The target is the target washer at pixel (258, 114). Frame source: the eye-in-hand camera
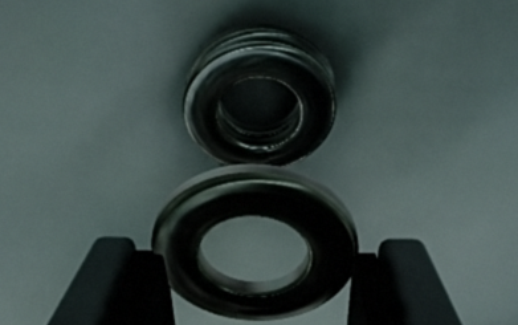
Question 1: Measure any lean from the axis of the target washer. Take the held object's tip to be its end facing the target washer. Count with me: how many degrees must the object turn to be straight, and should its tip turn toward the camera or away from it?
4 degrees, toward the camera.
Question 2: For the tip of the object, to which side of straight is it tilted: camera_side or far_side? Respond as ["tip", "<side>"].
["tip", "far_side"]
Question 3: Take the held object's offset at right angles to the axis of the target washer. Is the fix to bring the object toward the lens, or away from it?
Away from the lens, 1 mm.
